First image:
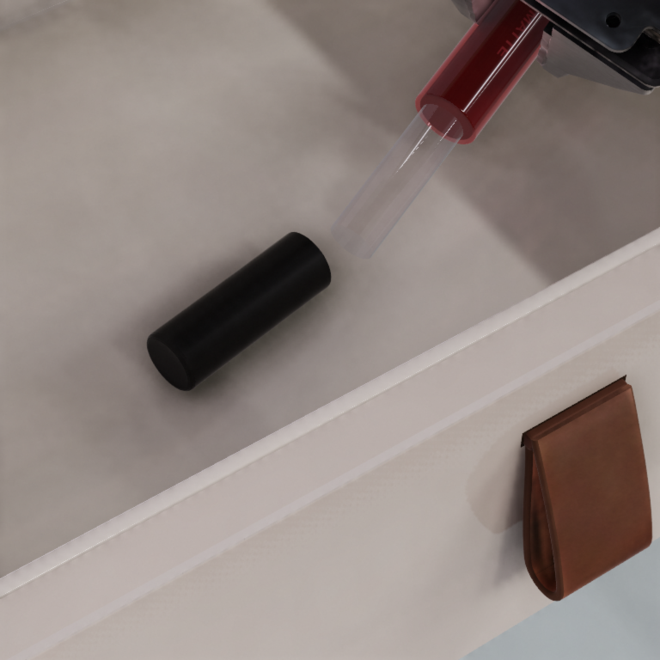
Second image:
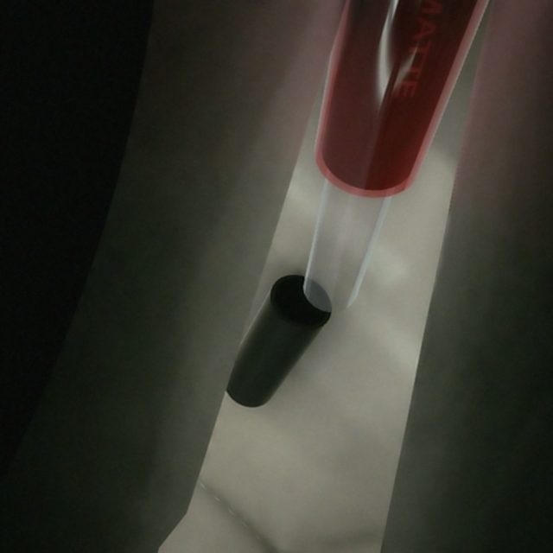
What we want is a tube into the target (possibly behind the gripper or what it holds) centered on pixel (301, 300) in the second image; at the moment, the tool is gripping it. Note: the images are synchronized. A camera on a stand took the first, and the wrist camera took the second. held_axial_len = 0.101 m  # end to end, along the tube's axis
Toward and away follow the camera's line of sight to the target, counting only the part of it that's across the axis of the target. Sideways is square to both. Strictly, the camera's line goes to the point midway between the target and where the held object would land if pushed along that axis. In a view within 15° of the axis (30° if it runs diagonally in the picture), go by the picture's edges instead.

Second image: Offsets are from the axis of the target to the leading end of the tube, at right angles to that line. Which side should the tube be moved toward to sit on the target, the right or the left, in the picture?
left
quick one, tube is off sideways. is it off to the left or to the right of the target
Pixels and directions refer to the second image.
to the right
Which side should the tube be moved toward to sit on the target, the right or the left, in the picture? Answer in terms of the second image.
left
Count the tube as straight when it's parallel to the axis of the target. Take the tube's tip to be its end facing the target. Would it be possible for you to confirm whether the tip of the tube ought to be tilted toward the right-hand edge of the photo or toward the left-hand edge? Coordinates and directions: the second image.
It ought to be tilted toward the left-hand edge.
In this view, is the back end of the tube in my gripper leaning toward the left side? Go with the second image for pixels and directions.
Yes
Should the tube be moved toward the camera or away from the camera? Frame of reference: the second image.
away from the camera
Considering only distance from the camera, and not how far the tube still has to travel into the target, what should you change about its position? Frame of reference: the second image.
Move it farther from the camera
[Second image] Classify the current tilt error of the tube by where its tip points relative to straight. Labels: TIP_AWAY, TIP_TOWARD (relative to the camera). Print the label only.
TIP_AWAY
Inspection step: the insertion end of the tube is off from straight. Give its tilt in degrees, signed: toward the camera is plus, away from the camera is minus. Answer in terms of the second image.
-12°
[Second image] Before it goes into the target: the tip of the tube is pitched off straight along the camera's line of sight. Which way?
Away from the lens
